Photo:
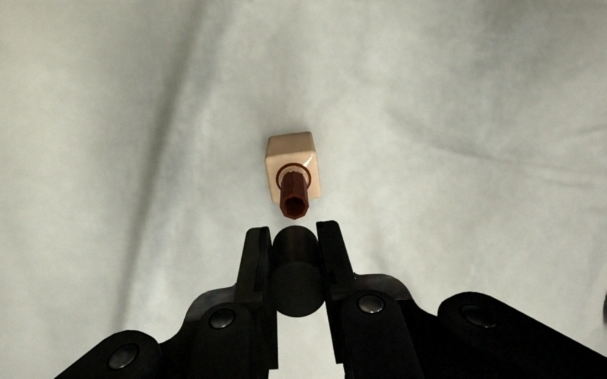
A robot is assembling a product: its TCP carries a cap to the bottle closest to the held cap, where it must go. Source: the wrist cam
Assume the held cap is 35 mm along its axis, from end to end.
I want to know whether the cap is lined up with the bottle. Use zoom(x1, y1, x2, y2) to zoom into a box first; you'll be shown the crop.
zoom(170, 160, 380, 370)
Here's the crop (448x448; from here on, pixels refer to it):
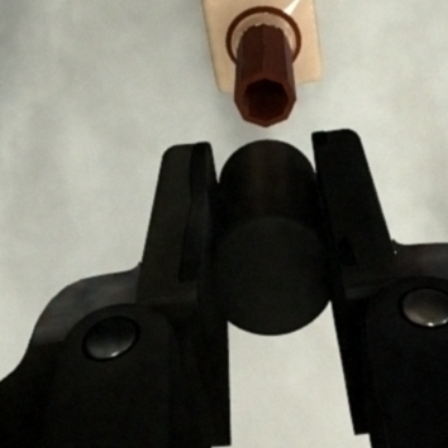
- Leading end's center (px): (267, 186)
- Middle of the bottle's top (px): (265, 99)
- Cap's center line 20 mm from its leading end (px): (269, 232)
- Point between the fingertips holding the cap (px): (266, 190)
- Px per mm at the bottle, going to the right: 4.9
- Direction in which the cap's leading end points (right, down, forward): [-0.03, -0.18, 0.98]
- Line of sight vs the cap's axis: 19 degrees
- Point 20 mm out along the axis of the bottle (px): (266, 147)
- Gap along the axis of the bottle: 29.1 mm
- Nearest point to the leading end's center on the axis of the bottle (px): (267, 174)
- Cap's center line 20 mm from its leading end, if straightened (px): (269, 259)
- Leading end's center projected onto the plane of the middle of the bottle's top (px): (265, 110)
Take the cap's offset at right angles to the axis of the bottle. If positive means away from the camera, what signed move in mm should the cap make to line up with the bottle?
-2.4 mm
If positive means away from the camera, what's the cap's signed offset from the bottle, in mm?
+2.4 mm
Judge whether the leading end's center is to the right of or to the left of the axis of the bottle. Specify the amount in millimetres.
0.0 mm
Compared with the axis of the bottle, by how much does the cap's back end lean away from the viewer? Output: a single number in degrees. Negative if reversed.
-13
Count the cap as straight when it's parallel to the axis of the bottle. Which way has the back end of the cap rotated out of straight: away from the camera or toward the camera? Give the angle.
Toward the camera, 13°
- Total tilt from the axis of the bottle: 13 degrees
